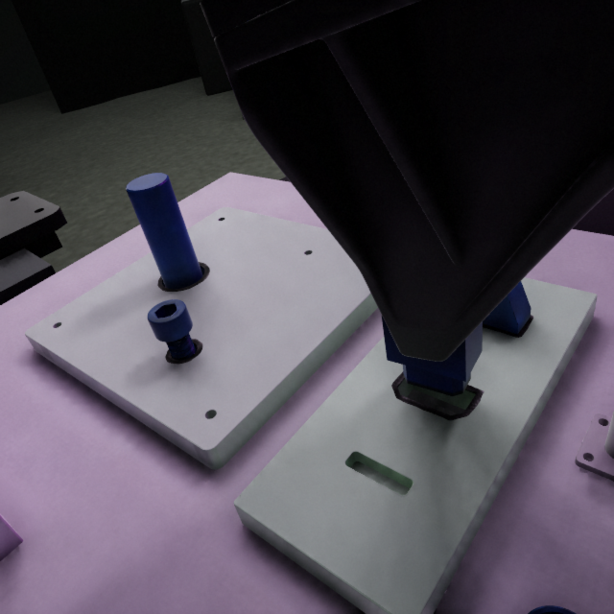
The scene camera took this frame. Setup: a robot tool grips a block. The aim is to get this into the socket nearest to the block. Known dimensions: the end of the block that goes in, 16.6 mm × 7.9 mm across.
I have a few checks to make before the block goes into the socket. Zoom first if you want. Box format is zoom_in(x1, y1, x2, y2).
zoom_in(380, 320, 510, 450)
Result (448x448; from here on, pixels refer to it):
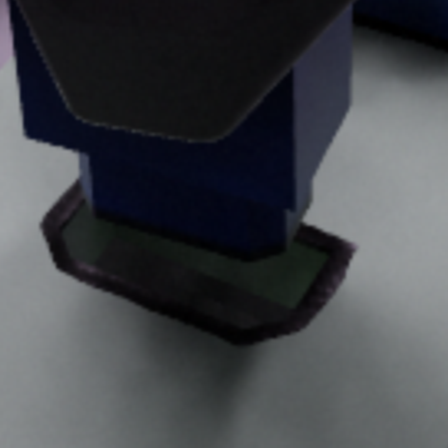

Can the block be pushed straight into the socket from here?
No. Twist the block 6 deg clockwise, as seen from its back end. Then push it straight in.

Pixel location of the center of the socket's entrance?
(186, 248)

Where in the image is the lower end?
(190, 206)

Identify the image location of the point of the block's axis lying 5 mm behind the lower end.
(187, 158)

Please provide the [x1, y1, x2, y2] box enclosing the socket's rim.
[61, 171, 325, 328]

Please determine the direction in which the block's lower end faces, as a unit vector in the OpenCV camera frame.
[0.18, 0.80, 0.57]

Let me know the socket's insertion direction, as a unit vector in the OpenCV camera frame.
[0.17, 0.79, 0.59]

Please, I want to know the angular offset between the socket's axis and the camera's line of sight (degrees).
43

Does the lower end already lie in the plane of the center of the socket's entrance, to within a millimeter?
no

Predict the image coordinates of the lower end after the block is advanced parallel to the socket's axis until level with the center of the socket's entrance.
(191, 244)

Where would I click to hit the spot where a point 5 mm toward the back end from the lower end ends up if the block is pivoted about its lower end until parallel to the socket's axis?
(188, 159)

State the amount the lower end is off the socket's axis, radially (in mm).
0.6
